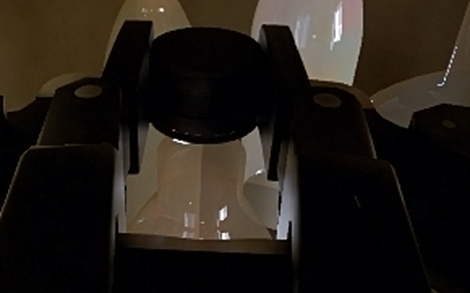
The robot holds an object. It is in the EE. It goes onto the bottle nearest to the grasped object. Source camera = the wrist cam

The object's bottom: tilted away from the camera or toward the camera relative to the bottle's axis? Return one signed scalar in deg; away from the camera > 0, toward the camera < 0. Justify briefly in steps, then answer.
If it were straight, the object would be seen about 55° from end-on
It's seen about 59° from end-on
Its upper end leans 59 - 55 = 4° away from the camera, so its bottom points toward the camera
=> -4
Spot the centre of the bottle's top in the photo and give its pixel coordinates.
(201, 153)
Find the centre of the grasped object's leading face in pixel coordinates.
(203, 112)
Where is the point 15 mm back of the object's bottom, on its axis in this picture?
(205, 61)
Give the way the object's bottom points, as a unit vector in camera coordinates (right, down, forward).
[-0.03, 0.88, 0.47]
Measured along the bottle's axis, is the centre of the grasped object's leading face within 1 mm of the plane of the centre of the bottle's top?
No
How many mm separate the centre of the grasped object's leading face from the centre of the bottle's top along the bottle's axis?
13.8 mm
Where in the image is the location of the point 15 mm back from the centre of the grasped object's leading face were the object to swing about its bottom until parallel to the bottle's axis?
(205, 63)
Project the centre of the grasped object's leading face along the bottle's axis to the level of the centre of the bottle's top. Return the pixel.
(202, 153)
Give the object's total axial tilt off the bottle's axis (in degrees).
4 degrees
